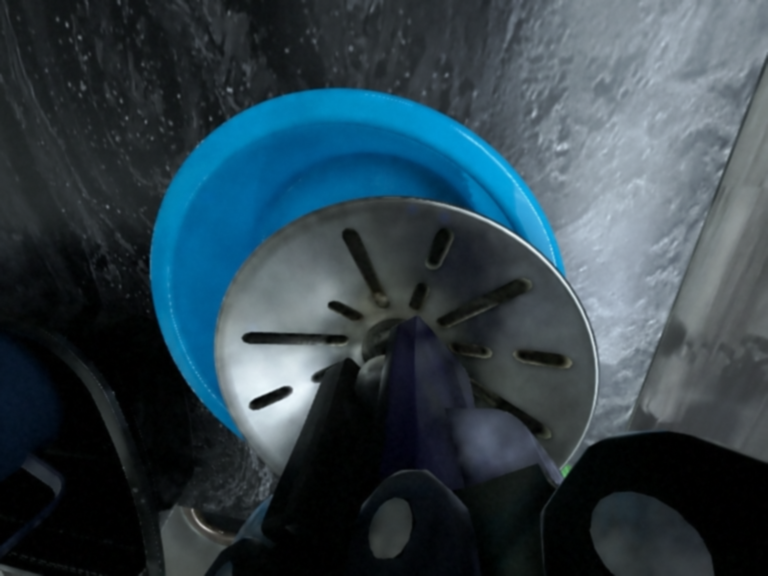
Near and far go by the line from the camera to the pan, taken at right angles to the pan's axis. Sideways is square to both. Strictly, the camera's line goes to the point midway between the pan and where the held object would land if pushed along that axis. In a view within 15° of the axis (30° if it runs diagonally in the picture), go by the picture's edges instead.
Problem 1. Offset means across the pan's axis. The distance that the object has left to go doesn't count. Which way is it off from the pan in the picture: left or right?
Right
